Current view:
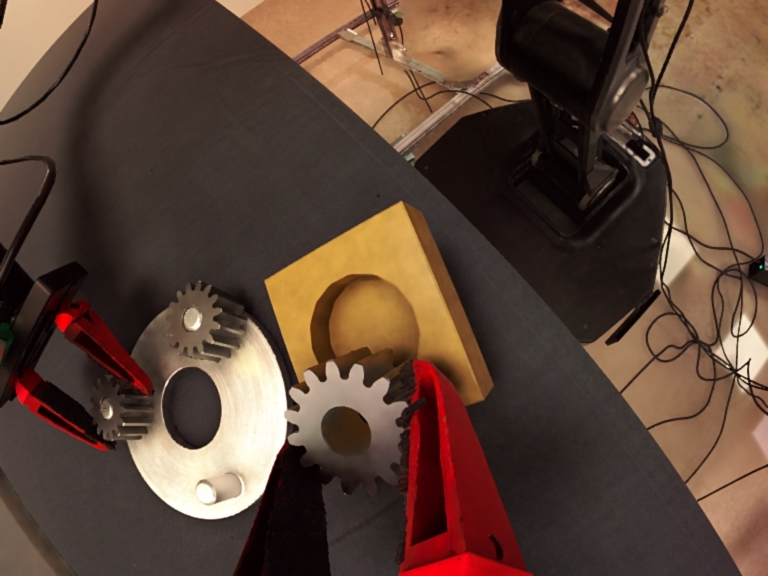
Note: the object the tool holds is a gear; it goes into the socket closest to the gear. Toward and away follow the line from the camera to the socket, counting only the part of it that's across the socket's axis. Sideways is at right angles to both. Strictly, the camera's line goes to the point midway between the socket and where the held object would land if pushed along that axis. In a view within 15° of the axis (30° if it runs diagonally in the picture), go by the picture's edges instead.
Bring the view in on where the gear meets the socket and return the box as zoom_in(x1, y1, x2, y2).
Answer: zoom_in(140, 126, 590, 576)
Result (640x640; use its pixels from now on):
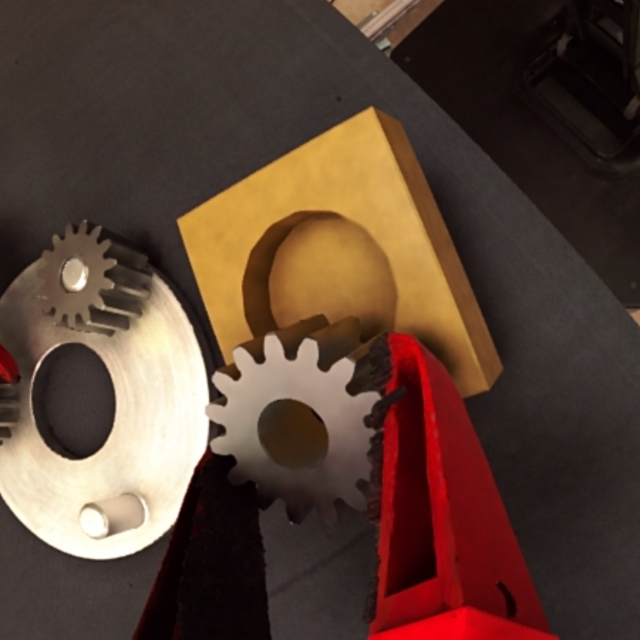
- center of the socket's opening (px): [314, 297]
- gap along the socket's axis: 5 mm
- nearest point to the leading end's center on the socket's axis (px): [304, 299]
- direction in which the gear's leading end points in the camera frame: [0.34, -0.01, 0.94]
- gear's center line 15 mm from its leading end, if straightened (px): [307, 417]
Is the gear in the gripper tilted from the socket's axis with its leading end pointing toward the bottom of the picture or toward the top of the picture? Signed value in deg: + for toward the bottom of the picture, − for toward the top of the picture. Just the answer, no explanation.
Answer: -3.1
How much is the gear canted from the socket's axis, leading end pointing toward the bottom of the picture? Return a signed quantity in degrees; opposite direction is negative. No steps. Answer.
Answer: -3.1
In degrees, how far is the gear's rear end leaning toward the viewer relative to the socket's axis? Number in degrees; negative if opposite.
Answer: 3.9
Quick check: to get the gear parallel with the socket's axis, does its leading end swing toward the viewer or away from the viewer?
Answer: toward
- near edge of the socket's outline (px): [390, 262]
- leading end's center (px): [337, 399]
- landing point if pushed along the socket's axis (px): [346, 394]
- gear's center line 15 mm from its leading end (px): [312, 419]
